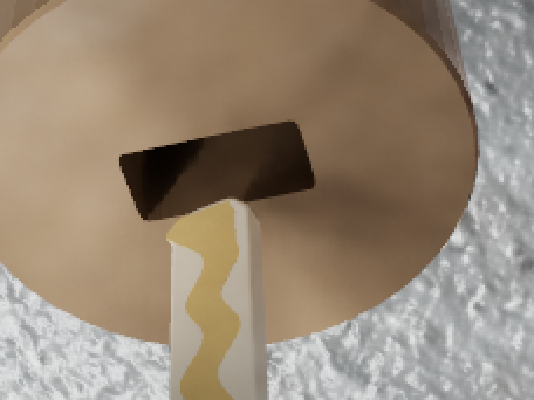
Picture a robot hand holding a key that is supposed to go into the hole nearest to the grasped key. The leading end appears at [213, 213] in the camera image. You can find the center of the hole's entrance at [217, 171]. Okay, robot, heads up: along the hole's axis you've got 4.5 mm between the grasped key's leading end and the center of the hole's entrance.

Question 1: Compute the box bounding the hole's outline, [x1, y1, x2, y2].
[115, 118, 318, 223]

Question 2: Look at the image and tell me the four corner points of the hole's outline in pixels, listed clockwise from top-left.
[115, 154], [296, 118], [318, 188], [142, 223]

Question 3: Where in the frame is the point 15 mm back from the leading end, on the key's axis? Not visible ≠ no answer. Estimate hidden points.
[215, 371]

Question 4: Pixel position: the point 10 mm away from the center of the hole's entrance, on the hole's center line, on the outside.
[217, 267]

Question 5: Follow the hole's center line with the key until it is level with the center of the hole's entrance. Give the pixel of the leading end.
[213, 171]

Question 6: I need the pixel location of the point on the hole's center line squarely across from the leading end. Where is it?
[217, 213]

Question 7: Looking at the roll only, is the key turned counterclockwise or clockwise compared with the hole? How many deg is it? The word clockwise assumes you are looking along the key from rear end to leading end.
counterclockwise, 12 degrees

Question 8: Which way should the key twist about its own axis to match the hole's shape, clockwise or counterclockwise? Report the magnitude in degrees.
clockwise, 12 degrees
